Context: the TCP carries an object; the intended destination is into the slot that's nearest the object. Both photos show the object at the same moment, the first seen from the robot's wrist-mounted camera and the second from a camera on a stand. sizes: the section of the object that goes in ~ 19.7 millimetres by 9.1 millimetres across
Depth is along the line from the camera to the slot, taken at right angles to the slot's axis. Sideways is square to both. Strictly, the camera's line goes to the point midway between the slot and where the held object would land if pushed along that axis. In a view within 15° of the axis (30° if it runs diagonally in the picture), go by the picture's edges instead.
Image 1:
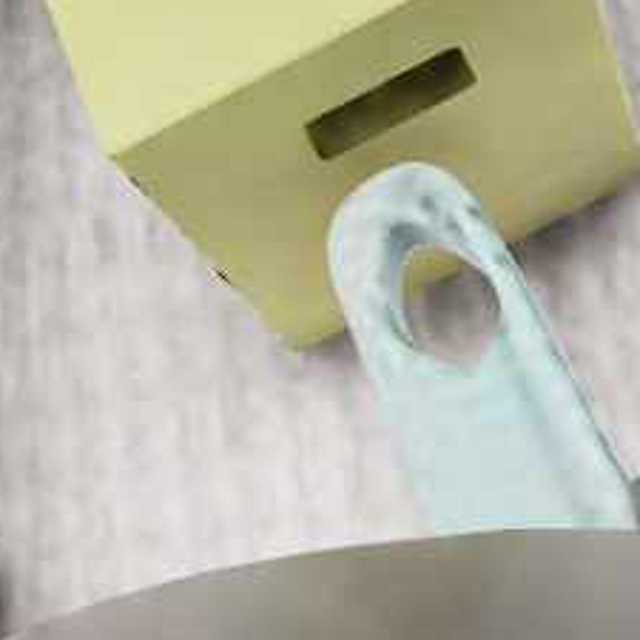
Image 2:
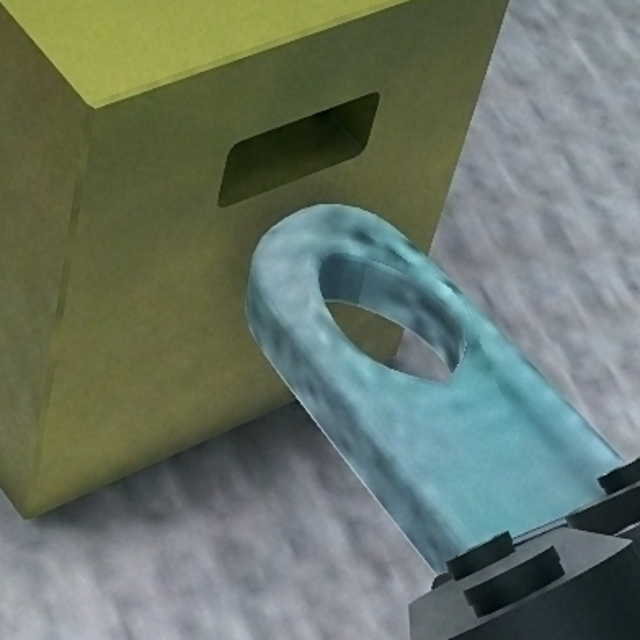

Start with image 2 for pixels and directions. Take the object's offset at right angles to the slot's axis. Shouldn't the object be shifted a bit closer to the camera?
Yes
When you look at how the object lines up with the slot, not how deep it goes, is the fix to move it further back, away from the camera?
No
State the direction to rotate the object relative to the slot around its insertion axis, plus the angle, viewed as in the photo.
clockwise, 3.5°
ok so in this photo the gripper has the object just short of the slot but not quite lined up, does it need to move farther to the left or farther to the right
farther to the right
